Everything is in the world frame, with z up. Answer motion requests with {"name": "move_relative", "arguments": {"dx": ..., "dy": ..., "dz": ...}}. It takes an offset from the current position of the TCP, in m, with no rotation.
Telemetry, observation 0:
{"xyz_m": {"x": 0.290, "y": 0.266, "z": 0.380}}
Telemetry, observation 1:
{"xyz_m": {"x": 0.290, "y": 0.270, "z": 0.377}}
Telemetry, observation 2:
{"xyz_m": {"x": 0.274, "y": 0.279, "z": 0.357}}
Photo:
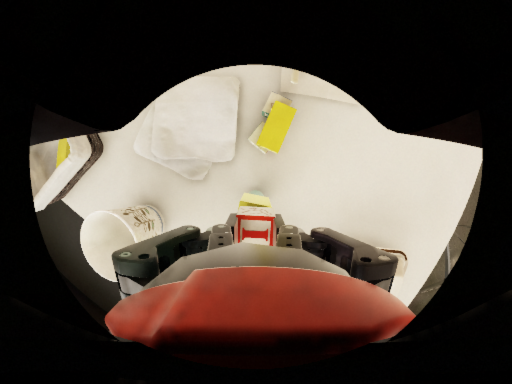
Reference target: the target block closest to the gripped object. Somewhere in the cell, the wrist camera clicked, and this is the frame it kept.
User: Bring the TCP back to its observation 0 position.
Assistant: {"name": "move_relative", "arguments": {"dx": 0.016, "dy": -0.013, "dz": 0.023}}
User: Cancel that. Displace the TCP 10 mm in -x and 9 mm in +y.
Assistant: {"name": "move_relative", "arguments": {"dx": -0.010, "dy": 0.009, "dz": 0.000}}
